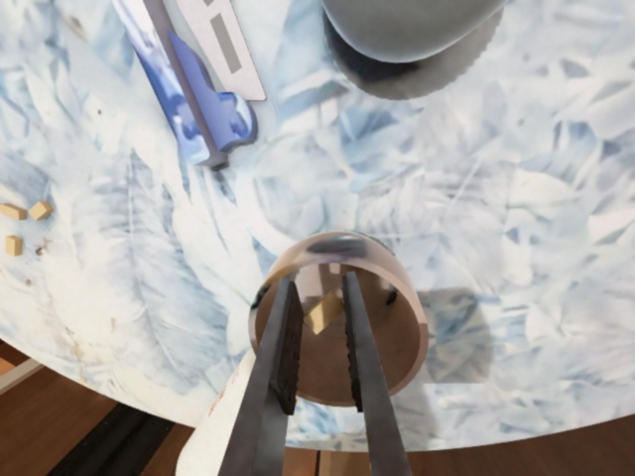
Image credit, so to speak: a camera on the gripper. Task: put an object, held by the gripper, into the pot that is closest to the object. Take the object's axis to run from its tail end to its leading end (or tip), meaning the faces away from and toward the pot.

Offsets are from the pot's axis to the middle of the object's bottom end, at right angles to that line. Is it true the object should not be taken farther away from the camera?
No
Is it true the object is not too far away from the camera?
Yes
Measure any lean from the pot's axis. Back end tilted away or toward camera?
toward
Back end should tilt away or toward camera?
away
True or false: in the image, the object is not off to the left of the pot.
False
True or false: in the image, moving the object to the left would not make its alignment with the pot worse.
False
